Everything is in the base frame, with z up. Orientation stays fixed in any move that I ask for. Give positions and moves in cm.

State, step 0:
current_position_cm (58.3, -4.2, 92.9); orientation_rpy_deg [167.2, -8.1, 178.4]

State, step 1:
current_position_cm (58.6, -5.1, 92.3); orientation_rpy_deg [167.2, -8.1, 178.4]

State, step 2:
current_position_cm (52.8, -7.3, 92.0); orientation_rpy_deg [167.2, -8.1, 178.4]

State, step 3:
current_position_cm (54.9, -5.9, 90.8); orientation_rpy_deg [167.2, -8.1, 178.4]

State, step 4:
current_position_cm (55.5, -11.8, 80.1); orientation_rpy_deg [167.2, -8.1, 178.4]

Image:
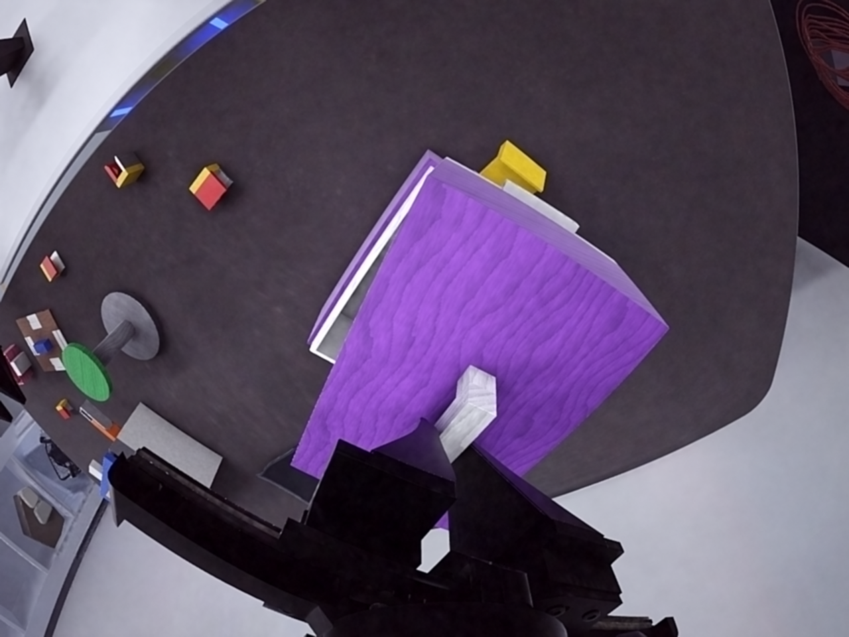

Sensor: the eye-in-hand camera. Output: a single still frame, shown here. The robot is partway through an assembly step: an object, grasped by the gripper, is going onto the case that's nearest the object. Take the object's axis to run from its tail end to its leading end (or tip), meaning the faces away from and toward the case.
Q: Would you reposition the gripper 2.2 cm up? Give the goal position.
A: (55.5, -11.8, 82.3)
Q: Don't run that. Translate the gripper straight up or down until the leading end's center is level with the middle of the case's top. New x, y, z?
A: (55.5, -11.8, 75.7)
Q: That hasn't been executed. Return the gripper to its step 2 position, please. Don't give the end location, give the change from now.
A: (-2.7, 4.5, 11.9)
